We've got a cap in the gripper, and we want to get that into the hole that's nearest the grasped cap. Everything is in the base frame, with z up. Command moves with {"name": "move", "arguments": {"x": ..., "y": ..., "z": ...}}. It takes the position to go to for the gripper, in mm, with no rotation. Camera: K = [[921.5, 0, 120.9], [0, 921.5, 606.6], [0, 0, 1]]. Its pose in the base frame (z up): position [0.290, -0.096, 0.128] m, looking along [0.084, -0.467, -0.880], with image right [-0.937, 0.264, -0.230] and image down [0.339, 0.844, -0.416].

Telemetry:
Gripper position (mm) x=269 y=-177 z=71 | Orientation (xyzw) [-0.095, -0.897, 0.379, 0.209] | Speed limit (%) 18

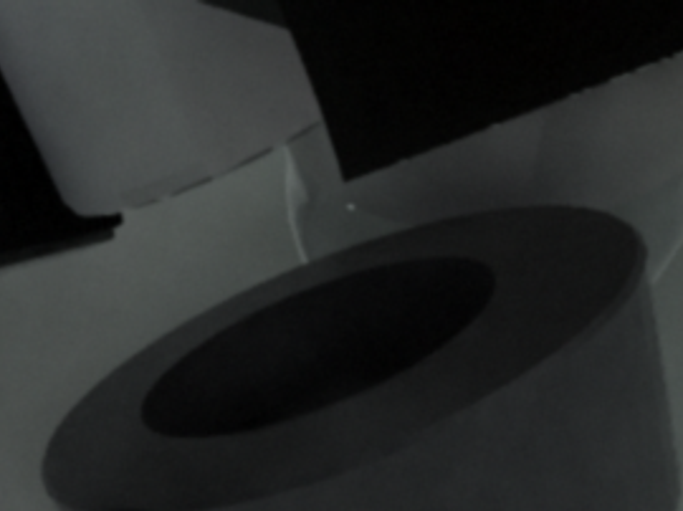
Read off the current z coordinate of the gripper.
71
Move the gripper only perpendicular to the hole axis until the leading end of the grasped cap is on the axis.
{"name": "move", "arguments": {"x": 269, "y": -179, "z": 69}}
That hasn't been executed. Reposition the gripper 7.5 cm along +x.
{"name": "move", "arguments": {"x": 344, "y": -177, "z": 71}}
